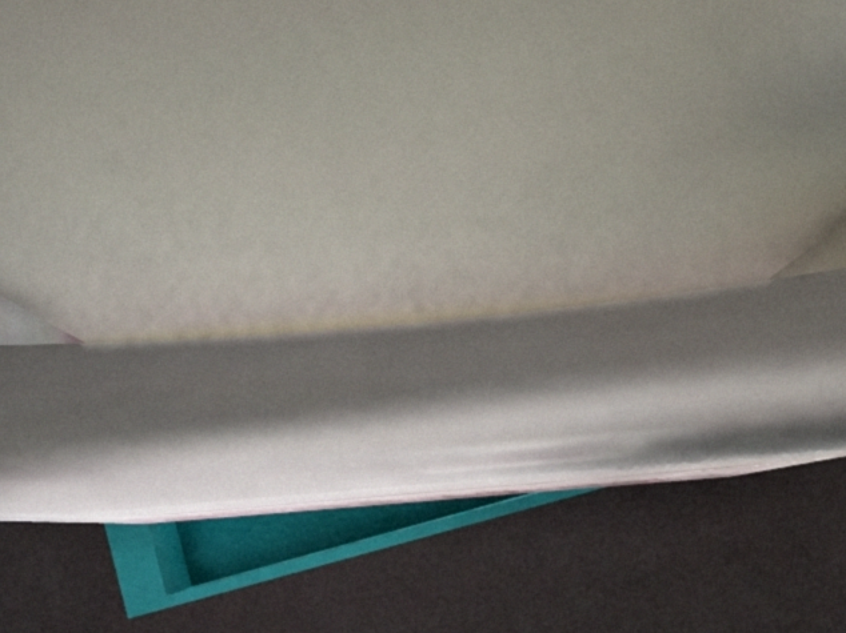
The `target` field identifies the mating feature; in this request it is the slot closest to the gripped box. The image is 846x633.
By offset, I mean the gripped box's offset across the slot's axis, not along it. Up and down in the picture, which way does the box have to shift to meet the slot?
Down
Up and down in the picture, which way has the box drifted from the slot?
Up
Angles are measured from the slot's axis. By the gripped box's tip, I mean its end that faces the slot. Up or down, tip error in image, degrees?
Down 2°
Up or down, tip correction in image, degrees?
Up 2°
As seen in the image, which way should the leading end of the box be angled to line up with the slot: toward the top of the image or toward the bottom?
top
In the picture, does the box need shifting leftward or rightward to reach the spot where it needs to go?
It needs shifting leftward.
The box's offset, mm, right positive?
2 mm
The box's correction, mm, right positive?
-2 mm
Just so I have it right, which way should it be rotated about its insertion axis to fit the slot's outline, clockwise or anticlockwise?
Anticlockwise
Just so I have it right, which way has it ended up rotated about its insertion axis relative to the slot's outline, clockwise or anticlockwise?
Clockwise
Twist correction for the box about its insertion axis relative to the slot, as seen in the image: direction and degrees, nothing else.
counterclockwise 11°
